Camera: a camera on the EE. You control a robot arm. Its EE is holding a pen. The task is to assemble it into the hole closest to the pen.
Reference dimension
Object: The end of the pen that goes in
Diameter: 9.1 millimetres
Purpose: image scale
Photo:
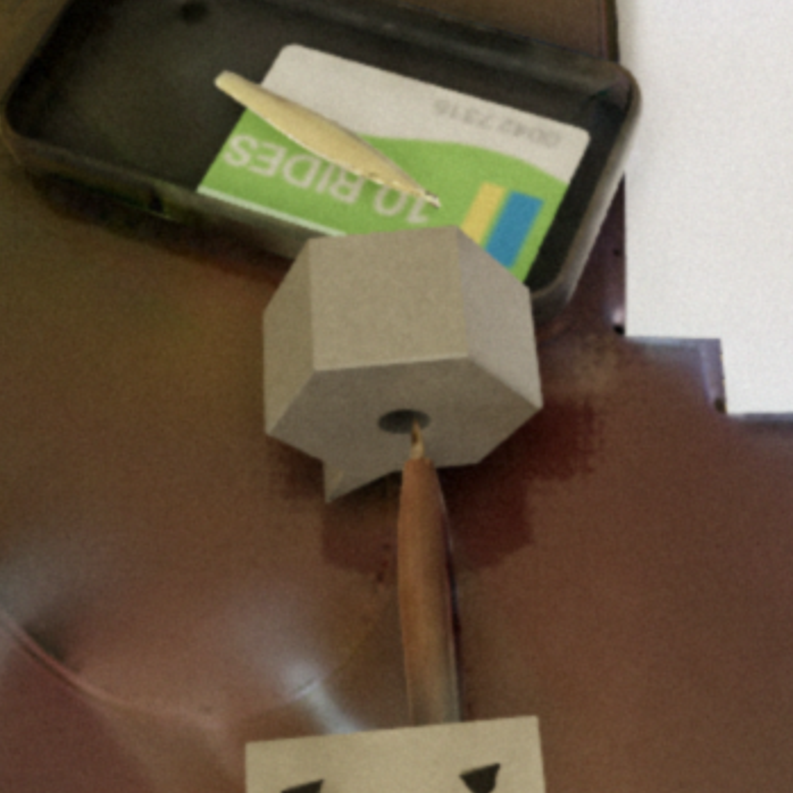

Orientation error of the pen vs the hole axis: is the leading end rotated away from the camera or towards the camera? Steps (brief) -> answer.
Leading end at (415, 420)
30 mm back along its center line: (428, 578)
If it were straight, that would be at (426, 574)
The difference has a component of 4.2 px away from the camera
At about 1.8 px/mm, that's 4.2 / 1.8 = 2.3 mm
Its tail end leans asin(2.3 / 30) = 4° that way, so its leading end points towards the camera
=> towards

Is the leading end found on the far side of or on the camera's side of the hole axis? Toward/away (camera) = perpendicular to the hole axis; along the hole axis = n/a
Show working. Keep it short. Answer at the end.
Leading end at (415, 420), hole at (404, 421)
Gap along the axis ≈ 2.9 mm
Pushed straight in, it lands at (414, 405)
Its miss has a component of 15.3 px towards the camera
Scale that way ≈ 2.42 px/mm
Offset = 15.3 / 2.42 = 6.3 mm
=> camera's side

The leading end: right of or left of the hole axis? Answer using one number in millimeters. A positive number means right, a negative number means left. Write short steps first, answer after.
Leading end at (415, 420), hole at (404, 421)
Gap along the axis ≈ 2.9 mm
Pushed straight in, it lands at (414, 405)
Its miss has a component of 11.5 px right
Scale that way ≈ 5.34 px/mm
Offset = 11.5 / 5.34 = 2.2 mm
=> 2.2
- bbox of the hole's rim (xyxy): [377, 409, 430, 433]
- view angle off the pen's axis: 68°
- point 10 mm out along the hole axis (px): (407, 470)
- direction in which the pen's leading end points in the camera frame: [-0.09, -0.96, 0.28]
